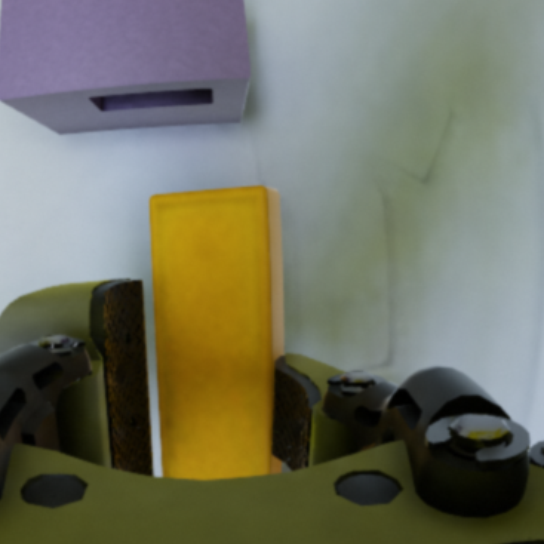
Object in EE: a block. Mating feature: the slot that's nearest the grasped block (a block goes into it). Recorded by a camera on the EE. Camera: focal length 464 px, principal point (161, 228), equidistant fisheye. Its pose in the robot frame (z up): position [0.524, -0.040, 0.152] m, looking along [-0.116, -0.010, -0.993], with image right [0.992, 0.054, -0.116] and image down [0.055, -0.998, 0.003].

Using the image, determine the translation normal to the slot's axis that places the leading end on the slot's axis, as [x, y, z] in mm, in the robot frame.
[-14.7, -1.4, -9.1]

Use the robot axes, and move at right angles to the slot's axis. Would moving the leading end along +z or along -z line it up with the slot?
-z

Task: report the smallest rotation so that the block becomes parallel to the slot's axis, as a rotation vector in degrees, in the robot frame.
[0, 0, 0]

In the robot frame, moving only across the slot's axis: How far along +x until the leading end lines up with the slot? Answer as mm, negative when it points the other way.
-14.7

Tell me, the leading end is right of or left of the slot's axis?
Right

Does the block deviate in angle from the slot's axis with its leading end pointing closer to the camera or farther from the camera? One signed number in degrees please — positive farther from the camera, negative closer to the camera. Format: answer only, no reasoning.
1

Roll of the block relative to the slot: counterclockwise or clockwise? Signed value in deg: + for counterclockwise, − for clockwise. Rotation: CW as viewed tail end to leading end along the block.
22

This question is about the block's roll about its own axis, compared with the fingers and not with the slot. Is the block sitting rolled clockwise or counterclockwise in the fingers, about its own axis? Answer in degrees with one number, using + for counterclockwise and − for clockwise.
23

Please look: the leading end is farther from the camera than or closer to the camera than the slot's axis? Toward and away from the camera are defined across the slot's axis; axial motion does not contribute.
Closer

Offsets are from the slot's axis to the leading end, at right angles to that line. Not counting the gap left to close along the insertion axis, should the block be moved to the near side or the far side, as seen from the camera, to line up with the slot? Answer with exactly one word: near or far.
far
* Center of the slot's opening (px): (152, 100)
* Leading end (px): (213, 191)
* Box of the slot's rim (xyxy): [87, 88, 213, 111]
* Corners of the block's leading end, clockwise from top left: (146, 194), (265, 184), (280, 188), (171, 197)
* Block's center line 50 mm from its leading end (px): (220, 396)
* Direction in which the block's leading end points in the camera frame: [-0.04, -1.00, 0.01]
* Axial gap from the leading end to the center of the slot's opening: 25.7 mm
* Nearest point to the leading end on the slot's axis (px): (156, 196)
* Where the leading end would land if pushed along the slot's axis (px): (208, 86)
